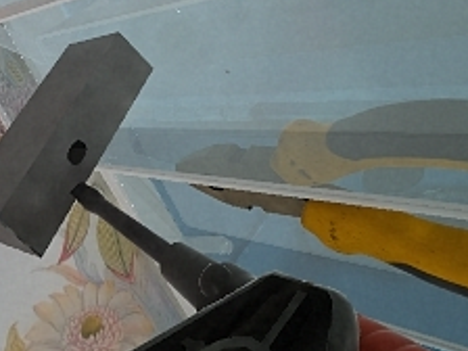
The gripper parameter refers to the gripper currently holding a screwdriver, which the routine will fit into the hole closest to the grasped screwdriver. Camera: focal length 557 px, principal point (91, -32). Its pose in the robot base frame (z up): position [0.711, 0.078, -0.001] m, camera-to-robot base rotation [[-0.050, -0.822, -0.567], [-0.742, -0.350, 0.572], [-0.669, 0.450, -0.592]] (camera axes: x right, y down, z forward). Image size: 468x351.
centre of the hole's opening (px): (77, 152)
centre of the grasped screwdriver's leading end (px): (75, 187)
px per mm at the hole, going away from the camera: 3.0
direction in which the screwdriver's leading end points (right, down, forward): [-0.43, 0.06, 0.90]
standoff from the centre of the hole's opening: 2.1 mm
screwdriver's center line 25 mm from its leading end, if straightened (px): (130, 195)
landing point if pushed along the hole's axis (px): (71, 187)

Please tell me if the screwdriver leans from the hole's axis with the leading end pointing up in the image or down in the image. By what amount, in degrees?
12° up

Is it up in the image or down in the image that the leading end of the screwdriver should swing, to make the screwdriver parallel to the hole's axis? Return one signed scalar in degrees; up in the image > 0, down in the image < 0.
-12

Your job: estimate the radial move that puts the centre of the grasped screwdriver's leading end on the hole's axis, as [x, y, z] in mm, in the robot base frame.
[4.9, 3.9, -6.9]

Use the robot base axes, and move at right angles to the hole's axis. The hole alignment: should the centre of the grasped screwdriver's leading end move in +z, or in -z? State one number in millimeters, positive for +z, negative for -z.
-6.9

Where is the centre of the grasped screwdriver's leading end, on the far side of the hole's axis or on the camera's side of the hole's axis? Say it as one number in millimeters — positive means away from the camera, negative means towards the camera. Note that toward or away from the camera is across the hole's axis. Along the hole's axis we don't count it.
-0.8

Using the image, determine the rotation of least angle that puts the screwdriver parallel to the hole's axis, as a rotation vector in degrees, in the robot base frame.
[10, 8, 5]

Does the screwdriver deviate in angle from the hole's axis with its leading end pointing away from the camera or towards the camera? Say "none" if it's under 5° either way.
away

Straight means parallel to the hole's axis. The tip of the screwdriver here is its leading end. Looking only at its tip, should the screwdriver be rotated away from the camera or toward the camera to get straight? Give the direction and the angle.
Toward the camera, 6°

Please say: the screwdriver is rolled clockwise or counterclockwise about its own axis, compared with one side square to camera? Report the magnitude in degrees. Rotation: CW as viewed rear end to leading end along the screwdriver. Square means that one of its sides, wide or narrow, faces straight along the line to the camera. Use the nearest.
Hard to tell from this view: probably between 20° clockwise and 9° counterclockwise. I'd look again from closer, or from another side.

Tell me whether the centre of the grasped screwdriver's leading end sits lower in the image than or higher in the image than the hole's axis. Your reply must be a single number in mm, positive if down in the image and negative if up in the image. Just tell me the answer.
9.3

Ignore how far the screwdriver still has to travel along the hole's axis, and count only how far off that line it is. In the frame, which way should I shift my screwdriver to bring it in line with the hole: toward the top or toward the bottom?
top
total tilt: 14°
